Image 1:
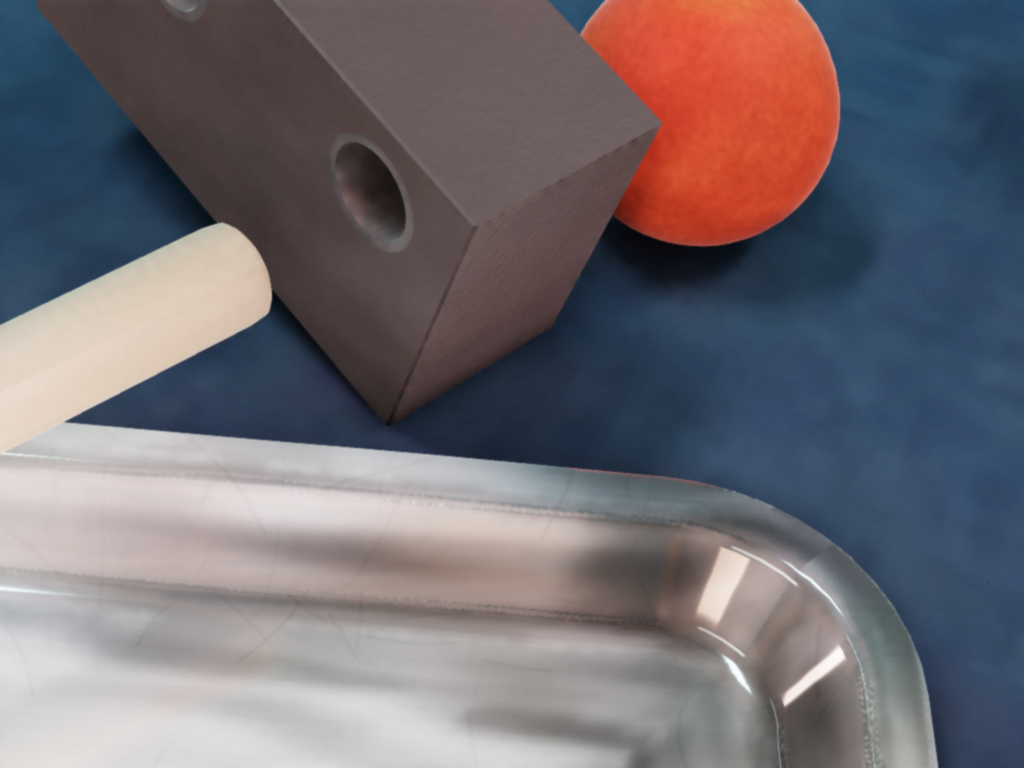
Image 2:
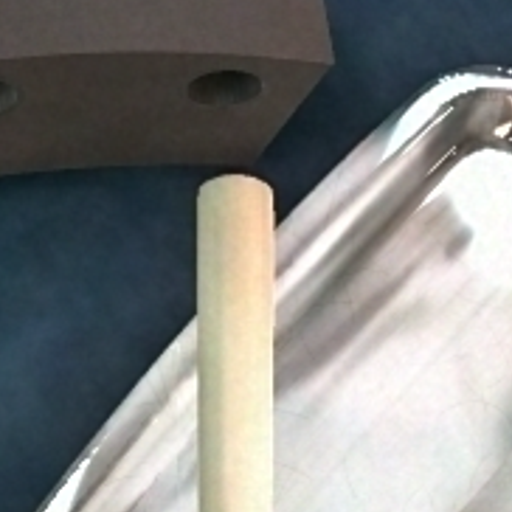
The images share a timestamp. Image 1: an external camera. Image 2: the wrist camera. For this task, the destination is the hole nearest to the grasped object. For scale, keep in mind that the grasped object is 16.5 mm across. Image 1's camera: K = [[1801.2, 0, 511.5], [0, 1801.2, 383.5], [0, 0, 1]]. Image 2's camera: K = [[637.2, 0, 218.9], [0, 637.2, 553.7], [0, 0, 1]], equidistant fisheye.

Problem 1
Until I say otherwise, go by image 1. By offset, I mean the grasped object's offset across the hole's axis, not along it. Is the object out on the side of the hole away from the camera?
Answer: Yes
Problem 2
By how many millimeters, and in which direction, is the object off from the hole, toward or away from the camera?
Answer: 1.3 mm away from the camera
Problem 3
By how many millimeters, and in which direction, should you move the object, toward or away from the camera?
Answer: 1.3 mm toward the camera
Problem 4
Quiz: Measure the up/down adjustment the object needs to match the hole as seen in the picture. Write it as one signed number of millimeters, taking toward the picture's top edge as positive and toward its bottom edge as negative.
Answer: +1.4 mm
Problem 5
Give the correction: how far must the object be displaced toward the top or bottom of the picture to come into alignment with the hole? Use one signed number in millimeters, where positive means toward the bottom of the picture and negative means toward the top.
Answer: -1.4 mm
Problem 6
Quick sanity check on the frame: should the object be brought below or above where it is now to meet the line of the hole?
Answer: Above
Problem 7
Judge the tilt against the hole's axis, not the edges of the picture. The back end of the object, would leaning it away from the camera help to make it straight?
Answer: No
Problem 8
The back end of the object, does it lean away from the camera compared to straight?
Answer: Yes
